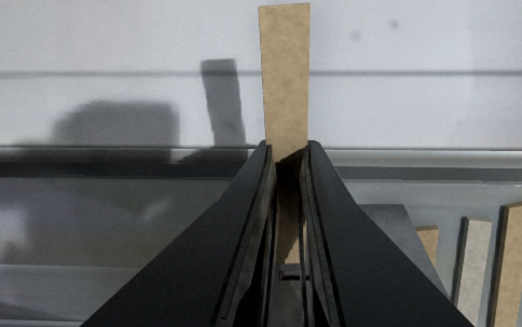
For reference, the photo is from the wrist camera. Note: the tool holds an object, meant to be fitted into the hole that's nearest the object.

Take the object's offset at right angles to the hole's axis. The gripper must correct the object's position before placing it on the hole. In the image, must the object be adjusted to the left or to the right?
To the right

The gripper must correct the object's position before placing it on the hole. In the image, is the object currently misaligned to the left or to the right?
To the left

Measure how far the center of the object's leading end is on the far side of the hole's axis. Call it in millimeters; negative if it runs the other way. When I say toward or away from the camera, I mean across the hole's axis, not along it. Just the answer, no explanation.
4

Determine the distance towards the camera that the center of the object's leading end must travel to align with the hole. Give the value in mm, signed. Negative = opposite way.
4

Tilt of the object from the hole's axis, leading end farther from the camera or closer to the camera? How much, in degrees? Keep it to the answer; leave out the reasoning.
7.3° farther

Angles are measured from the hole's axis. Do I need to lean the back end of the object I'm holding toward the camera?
No.

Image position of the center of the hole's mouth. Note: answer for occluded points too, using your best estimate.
(298, 275)

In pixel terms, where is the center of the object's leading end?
(288, 260)

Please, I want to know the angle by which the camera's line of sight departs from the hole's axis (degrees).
43.2

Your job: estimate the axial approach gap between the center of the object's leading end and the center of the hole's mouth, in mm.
3

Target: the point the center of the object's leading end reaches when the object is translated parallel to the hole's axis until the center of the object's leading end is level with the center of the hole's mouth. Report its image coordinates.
(289, 266)

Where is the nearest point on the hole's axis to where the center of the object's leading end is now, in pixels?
(298, 269)
